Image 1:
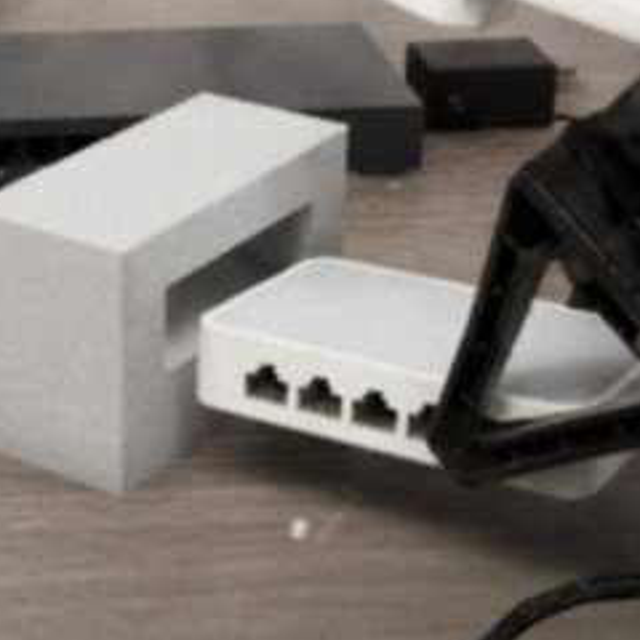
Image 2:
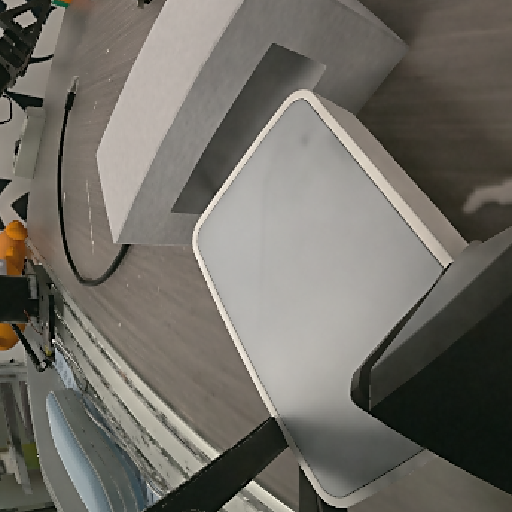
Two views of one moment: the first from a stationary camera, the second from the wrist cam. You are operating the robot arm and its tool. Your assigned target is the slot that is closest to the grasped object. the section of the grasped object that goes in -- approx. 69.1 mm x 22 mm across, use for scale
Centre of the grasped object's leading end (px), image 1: (253, 324)
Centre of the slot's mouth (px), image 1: (241, 283)
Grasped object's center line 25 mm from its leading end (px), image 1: (339, 344)
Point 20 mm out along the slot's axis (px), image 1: (307, 302)
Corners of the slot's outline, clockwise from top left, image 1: (165, 287), (312, 200), (309, 280), (164, 375)
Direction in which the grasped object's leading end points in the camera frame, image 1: [-0.84, -0.15, 0.53]
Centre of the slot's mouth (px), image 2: (243, 142)
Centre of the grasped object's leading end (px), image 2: (261, 171)
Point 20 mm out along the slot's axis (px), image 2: (265, 184)
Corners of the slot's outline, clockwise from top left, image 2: (272, 42), (329, 66), (224, 216), (169, 212)
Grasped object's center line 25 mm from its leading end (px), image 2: (292, 223)
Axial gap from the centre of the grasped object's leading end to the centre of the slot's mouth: 7.1 mm
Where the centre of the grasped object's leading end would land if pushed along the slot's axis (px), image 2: (253, 157)
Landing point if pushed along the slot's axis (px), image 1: (230, 317)
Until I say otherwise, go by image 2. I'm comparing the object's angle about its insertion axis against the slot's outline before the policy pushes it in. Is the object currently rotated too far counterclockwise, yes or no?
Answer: No.
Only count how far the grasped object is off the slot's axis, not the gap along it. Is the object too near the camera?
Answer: No
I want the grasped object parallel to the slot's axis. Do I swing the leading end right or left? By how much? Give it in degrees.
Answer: Right, 1 degree
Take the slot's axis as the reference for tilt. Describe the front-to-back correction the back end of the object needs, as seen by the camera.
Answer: Leaning away from the camera
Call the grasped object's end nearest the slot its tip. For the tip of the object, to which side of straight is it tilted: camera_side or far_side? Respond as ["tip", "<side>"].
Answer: ["tip", "far_side"]
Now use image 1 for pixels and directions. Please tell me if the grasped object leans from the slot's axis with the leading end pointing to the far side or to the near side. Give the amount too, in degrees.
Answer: Near side, 2 degrees
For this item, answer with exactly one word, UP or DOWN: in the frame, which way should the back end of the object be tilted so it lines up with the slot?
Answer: DOWN
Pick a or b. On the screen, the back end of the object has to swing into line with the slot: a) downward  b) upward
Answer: a
